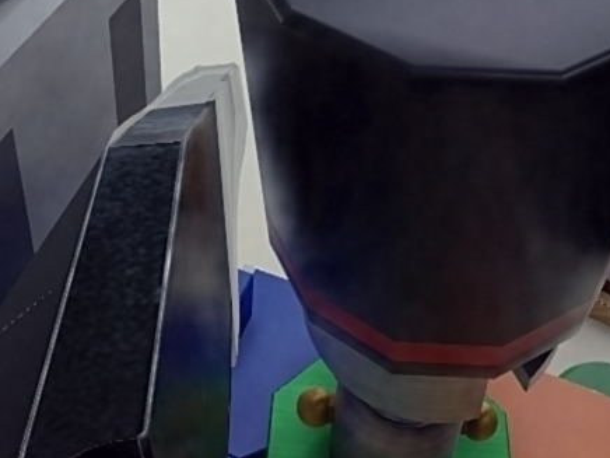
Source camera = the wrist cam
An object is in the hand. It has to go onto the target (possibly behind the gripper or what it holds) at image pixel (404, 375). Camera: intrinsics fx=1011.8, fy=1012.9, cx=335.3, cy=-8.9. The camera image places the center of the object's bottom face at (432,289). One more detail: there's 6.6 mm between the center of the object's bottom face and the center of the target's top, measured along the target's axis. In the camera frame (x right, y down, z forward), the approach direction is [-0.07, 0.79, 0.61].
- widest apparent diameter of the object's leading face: 267 px
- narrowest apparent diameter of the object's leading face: 245 px
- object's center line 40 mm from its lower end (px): (456,76)
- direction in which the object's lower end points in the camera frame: [0.02, 0.67, 0.74]
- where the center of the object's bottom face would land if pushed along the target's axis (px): (425,323)
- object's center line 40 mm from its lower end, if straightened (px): (490,18)

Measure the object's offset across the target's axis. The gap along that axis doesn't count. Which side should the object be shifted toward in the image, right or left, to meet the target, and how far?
Left, 1 mm

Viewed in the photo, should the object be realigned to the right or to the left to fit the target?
Left

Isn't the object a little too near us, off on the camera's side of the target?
No

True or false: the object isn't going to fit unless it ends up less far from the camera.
True

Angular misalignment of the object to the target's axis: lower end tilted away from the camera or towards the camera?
away

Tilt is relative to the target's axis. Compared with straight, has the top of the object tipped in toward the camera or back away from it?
It has tipped 11.2 degrees in toward the camera.
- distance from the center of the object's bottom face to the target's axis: 7 mm
